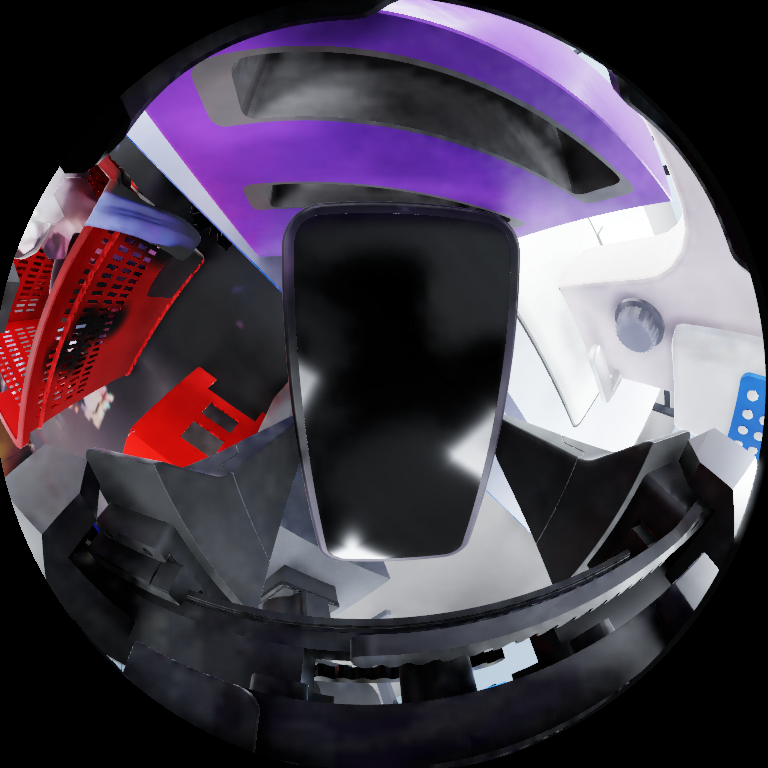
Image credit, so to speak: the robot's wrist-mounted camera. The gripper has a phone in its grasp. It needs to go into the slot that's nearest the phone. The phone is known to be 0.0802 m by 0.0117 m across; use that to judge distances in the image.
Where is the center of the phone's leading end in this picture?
(405,205)

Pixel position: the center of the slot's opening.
(397,202)

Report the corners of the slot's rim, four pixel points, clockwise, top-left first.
(263,185), (514,219), (488,230), (271,207)

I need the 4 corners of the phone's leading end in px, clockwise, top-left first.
(302,202), (504,213), (491,220), (310,212)

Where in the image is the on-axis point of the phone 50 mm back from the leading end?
(403,349)

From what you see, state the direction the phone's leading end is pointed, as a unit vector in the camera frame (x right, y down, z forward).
[0.01, -0.94, -0.33]

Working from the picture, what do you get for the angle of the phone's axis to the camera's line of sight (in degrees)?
71 degrees

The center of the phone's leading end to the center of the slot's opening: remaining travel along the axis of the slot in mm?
2 mm

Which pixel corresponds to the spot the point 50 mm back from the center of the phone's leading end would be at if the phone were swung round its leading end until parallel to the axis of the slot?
(404,352)

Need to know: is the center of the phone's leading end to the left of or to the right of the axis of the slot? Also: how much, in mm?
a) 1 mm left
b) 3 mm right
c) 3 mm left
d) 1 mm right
b

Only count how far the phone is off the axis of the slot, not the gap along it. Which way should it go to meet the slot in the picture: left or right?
Left

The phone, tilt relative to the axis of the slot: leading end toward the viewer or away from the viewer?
toward

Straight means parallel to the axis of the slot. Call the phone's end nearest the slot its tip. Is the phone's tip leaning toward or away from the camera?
It's leaning toward the camera.

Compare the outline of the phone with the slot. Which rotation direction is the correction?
Clockwise

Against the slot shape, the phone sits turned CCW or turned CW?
CCW
